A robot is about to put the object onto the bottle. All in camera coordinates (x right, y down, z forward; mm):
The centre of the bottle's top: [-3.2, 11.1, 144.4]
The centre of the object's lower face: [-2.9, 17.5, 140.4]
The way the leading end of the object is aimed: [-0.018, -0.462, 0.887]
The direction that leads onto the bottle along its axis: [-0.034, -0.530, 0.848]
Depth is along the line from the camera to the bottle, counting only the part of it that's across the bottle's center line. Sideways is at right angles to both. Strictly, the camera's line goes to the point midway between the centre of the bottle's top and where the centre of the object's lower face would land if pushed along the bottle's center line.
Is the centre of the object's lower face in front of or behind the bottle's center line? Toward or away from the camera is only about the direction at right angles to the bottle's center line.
behind
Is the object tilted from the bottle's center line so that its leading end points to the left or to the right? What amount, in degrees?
0.9° right
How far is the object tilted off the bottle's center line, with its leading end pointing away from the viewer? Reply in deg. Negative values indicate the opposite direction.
4.5
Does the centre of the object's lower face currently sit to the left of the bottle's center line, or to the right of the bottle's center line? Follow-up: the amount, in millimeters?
0 mm
